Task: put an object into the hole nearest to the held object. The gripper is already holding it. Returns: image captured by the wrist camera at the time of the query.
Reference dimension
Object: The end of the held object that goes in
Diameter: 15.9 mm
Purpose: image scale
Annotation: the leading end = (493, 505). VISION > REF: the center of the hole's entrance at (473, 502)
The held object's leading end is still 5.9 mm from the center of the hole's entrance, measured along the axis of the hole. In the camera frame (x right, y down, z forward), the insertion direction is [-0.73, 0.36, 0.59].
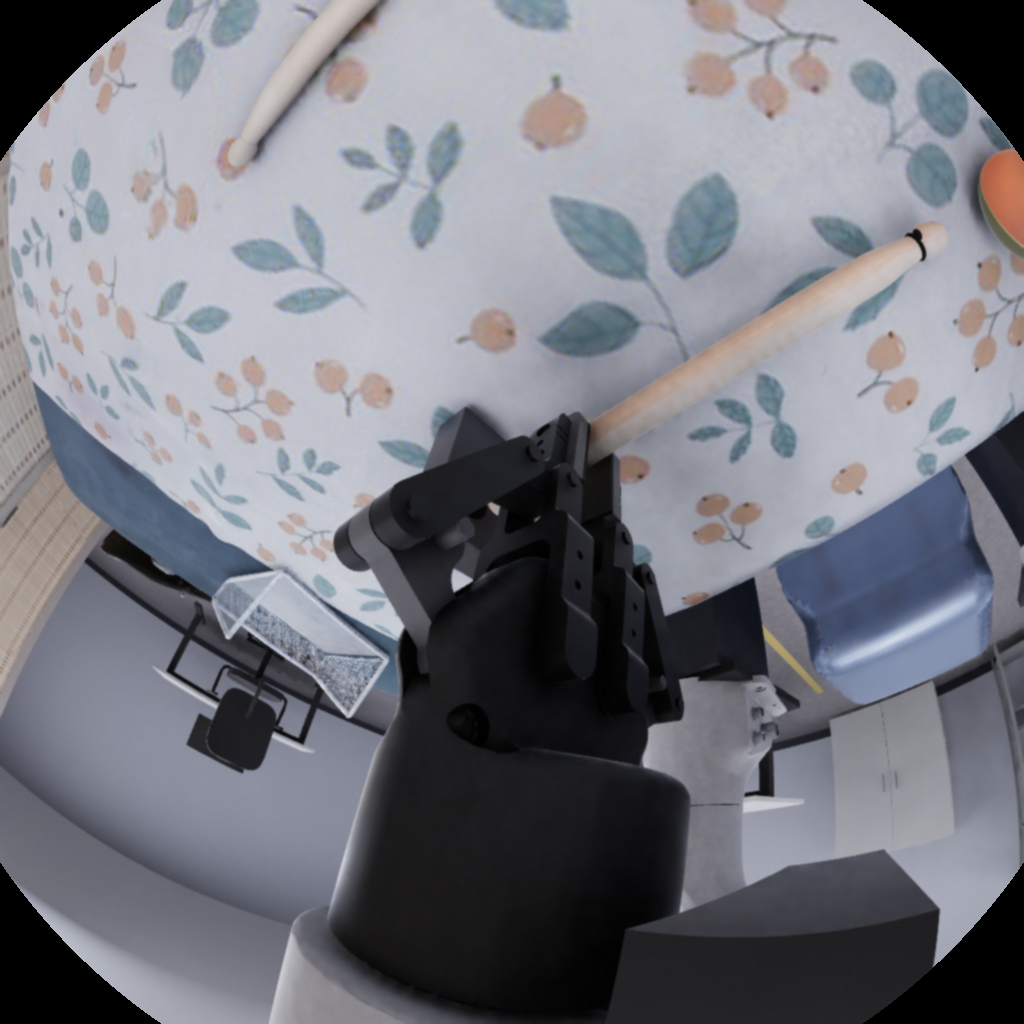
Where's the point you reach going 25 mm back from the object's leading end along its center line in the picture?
(535, 478)
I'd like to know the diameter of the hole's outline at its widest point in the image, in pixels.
38
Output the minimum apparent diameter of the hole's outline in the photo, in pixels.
24
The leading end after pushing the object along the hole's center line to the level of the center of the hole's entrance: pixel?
(484, 509)
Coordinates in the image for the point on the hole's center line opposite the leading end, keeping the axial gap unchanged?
(482, 497)
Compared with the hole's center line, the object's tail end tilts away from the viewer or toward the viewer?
away
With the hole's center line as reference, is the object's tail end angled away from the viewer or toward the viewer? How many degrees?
6° away
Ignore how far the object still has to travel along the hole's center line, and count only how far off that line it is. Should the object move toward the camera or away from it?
toward
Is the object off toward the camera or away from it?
away
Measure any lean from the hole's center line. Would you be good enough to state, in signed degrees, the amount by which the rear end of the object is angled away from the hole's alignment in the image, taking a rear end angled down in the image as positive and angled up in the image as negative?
-4°
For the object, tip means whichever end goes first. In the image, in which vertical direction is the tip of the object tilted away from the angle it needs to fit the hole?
Down
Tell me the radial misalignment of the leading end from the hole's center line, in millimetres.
7.2
